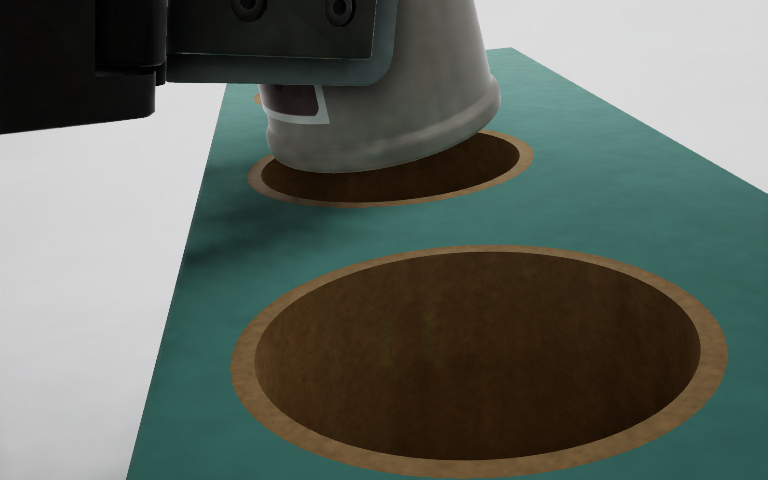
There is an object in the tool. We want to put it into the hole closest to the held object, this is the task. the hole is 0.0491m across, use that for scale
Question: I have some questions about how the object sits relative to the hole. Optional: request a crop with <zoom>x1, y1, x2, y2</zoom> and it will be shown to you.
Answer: <zoom>150, 0, 610, 460</zoom>
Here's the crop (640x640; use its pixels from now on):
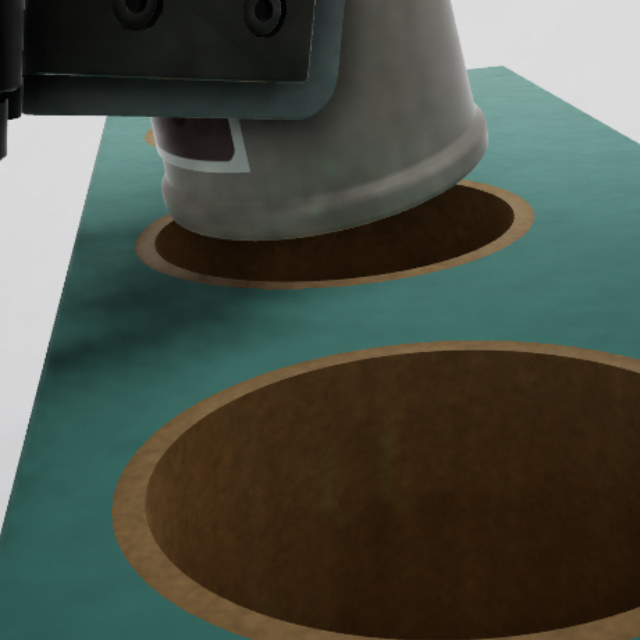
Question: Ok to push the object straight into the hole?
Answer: Not yet. Swing the object's rear end 7° right and 7° away from the camera, pivoting on its leading end. Then guide it straight in.
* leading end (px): (326, 173)
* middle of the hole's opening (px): (333, 223)
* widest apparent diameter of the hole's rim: 361 px
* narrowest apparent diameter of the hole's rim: 99 px
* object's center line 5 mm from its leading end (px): (319, 138)
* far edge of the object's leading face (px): (320, 123)
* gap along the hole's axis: 6.9 mm
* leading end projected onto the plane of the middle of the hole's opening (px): (330, 222)
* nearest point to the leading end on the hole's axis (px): (329, 173)
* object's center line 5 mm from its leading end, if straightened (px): (323, 136)
